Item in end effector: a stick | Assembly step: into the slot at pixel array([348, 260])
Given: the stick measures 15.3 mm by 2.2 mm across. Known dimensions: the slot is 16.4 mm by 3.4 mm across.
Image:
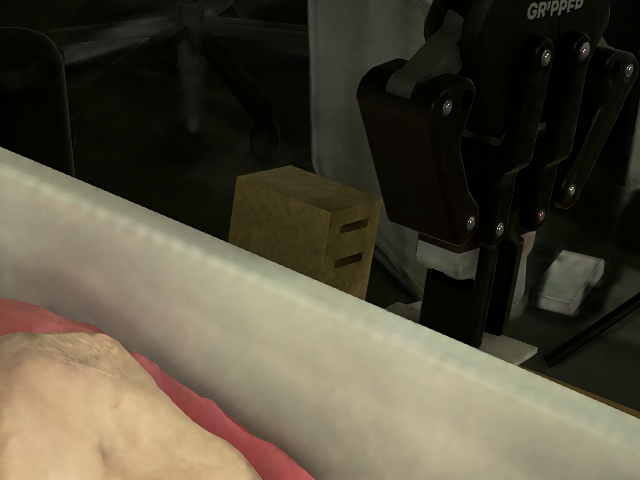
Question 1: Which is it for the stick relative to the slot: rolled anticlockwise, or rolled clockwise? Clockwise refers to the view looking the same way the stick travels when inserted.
Anticlockwise

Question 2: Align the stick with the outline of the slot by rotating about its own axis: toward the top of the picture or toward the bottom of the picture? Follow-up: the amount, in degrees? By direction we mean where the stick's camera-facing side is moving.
Up, 7°

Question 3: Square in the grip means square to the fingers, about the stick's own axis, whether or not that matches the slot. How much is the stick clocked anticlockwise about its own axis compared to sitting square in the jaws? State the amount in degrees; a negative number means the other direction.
+7

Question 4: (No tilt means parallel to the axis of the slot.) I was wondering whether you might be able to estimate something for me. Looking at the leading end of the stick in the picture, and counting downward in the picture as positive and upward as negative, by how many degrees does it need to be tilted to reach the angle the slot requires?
-2°

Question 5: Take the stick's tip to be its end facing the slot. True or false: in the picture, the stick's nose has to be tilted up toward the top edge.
True
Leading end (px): (387, 308)
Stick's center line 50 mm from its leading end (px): (510, 353)
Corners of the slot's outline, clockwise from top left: (335, 260), (363, 251), (361, 260), (333, 269)
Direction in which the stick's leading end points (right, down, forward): [-0.79, -0.27, 0.56]

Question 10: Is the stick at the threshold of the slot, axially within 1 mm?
No
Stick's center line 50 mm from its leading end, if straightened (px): (509, 359)
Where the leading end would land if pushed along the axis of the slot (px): (339, 288)
